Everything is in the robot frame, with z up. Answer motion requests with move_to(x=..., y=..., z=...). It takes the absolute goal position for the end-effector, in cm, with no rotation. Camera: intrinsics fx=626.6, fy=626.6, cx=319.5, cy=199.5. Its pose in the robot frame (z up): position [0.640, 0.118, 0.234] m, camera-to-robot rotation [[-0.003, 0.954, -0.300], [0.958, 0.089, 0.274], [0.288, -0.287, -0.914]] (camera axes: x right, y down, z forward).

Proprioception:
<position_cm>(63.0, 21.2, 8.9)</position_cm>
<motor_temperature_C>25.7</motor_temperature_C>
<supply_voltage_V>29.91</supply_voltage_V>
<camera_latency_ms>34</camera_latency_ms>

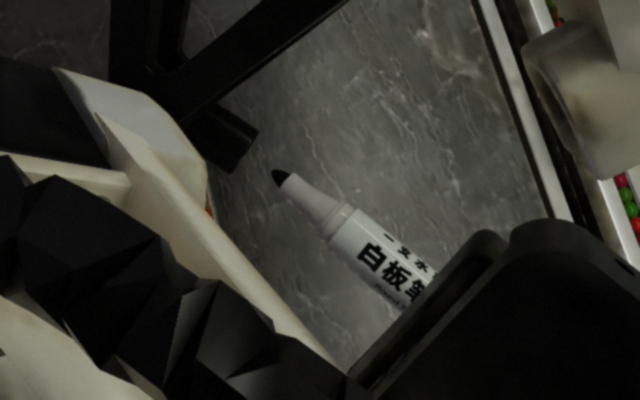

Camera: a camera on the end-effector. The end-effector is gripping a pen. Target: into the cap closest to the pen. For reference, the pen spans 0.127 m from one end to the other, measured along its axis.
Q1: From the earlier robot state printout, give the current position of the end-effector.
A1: (63.0, 21.2, 8.9)
